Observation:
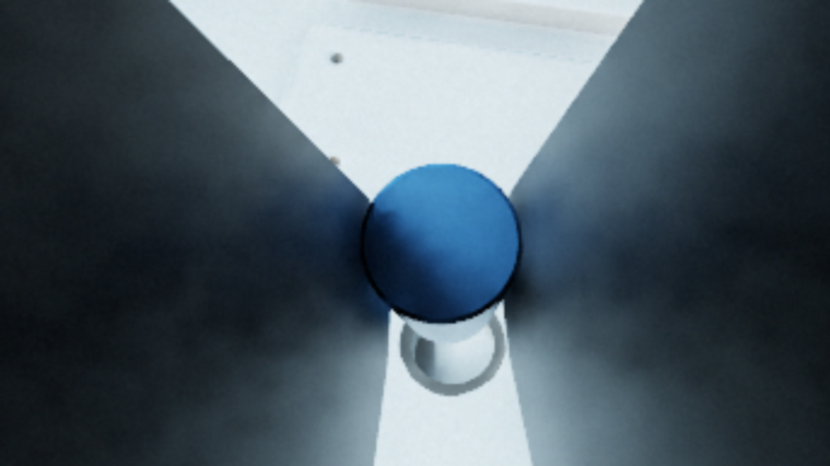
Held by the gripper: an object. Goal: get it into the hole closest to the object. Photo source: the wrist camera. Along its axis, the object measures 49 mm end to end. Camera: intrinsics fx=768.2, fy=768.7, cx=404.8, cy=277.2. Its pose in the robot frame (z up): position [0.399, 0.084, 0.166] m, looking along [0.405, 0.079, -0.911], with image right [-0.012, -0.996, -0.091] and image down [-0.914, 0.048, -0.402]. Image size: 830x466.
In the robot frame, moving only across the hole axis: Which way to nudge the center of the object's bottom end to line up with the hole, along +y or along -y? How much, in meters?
0.0004 m +y
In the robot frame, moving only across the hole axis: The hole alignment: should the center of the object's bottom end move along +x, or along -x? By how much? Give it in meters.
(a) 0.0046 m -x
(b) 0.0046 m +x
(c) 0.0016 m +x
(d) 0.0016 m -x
b
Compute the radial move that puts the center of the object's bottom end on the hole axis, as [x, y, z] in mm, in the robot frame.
[4.6, 0.4, 0.0]
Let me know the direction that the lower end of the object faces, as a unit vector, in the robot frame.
[0.29, 0.02, -0.96]
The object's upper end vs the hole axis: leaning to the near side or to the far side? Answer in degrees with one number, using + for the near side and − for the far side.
+17
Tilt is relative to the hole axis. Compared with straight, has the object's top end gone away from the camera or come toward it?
Toward
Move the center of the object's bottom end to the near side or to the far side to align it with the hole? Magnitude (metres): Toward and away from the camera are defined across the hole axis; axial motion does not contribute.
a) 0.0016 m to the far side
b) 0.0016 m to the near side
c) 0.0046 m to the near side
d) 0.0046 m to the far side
d
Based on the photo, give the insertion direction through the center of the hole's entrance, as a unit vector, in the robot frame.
[0.00, 0.00, -1.00]
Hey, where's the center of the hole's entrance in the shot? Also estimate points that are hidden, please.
(452, 343)
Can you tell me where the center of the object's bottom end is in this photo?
(447, 293)
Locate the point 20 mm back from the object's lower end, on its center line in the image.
(445, 278)
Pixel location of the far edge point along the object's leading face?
(442, 245)
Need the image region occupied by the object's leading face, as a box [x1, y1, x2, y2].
[398, 245, 496, 343]
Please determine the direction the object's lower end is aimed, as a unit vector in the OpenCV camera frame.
[0.07, 0.12, 0.99]
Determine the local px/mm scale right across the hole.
4.9
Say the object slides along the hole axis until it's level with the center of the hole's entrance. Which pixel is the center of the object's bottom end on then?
(455, 364)
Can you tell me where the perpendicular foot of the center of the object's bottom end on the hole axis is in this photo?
(444, 267)
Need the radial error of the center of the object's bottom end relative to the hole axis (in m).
0.0046
